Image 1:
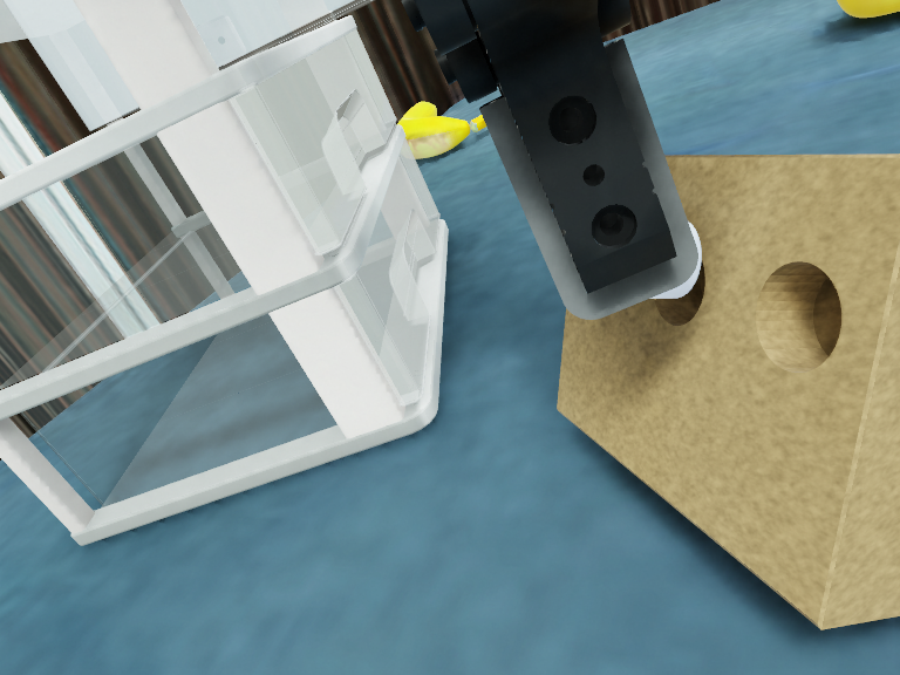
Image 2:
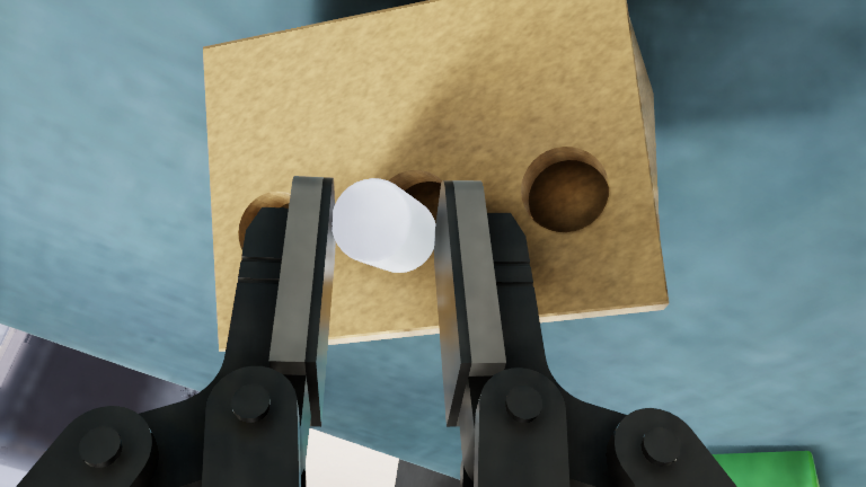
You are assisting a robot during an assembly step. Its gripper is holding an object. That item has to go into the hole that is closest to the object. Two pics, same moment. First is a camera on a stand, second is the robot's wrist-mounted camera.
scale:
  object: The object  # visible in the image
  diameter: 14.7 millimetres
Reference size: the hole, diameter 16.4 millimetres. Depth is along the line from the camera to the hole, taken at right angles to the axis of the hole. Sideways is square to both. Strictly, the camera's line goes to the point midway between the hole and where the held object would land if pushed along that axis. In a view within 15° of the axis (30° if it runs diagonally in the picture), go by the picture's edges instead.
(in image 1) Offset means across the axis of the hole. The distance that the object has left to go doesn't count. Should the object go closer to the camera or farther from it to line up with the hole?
Farther
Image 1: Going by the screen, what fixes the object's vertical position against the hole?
Bring it lower
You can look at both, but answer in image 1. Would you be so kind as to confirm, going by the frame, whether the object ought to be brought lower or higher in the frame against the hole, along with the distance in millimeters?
Lower, 4 mm
